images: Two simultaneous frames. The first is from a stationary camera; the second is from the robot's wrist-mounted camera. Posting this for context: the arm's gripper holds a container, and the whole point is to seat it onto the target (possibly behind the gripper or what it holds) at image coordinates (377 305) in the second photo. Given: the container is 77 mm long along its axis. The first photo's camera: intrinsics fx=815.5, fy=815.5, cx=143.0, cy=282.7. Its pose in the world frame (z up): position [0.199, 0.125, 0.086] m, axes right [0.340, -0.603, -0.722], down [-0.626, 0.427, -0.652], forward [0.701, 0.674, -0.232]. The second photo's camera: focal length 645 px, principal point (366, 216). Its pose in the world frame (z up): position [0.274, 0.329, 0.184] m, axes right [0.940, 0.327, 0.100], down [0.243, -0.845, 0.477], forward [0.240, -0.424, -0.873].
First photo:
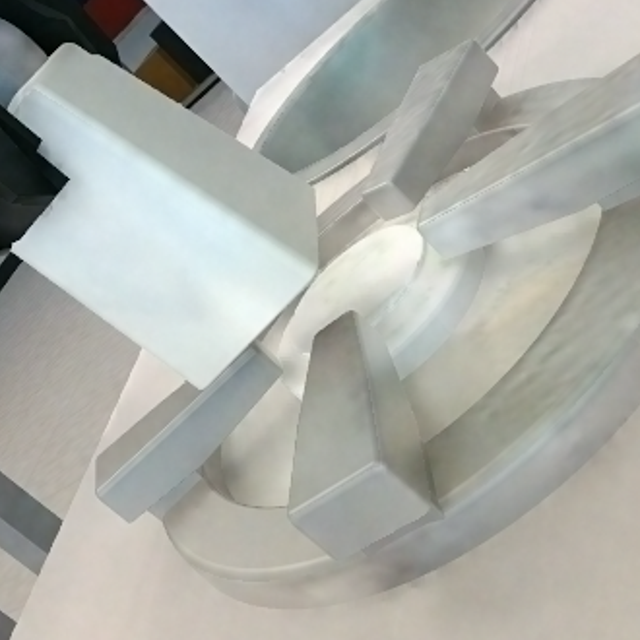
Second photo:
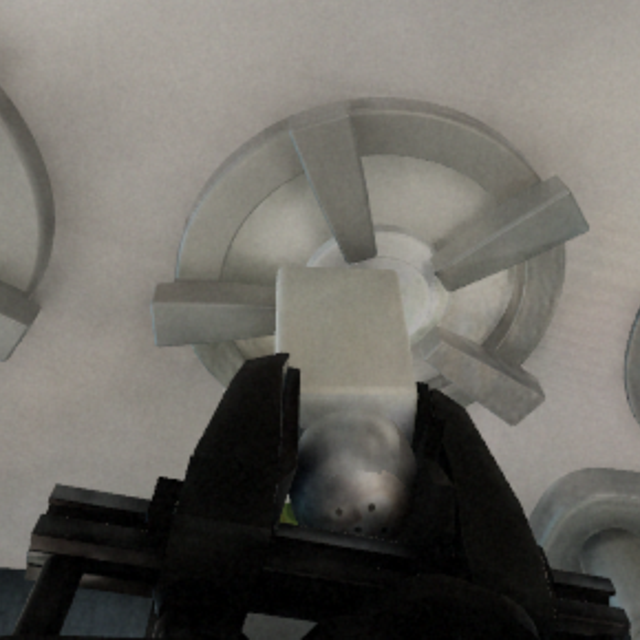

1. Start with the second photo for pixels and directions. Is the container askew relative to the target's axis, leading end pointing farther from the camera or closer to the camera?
farther
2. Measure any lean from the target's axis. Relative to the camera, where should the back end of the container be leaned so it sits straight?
Away from the camera
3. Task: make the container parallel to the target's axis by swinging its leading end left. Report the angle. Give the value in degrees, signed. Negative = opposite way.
0
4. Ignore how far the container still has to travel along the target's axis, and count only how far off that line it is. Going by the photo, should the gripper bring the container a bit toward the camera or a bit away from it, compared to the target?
A bit away from the camera, 11 mm.
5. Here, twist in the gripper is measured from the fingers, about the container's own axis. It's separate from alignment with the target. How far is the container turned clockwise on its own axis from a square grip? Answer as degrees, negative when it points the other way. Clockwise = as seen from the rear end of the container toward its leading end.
-12
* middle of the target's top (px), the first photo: (351, 286)
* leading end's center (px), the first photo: (260, 286)
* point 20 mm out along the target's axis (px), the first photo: (287, 223)
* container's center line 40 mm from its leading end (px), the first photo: (89, 171)
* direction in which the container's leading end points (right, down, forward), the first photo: [0.82, 0.54, 0.18]
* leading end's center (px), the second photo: (335, 321)
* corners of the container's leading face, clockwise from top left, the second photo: (277, 264), (399, 268), (389, 373), (274, 371)
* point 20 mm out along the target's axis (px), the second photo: (385, 344)
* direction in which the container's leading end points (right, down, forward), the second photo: [-0.08, -0.33, 0.94]
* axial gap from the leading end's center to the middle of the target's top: 19 mm
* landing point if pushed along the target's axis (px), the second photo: (332, 285)
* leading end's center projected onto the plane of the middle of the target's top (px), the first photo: (323, 347)
